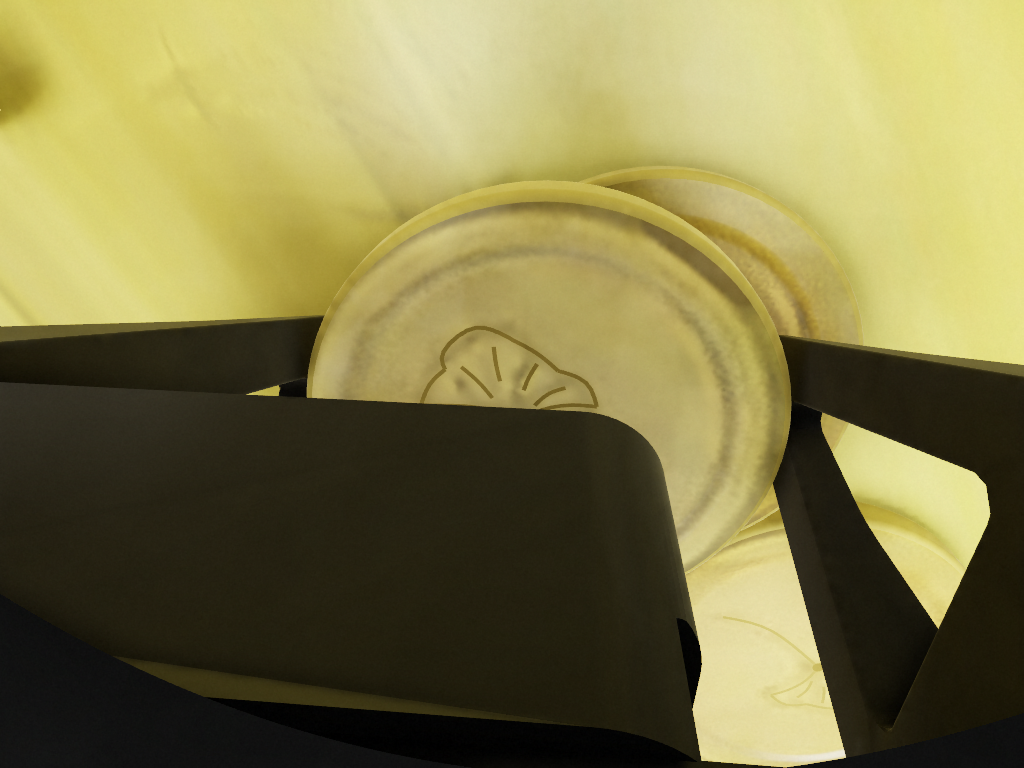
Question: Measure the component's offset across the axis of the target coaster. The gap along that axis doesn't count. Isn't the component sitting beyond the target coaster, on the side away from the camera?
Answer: No
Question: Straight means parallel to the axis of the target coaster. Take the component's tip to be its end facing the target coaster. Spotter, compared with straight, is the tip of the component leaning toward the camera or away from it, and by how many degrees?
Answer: Toward the camera, 5°
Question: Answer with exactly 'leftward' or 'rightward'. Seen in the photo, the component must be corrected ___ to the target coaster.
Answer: rightward
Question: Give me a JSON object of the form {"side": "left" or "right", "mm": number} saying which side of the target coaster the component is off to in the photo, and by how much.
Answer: {"side": "left", "mm": 19.6}
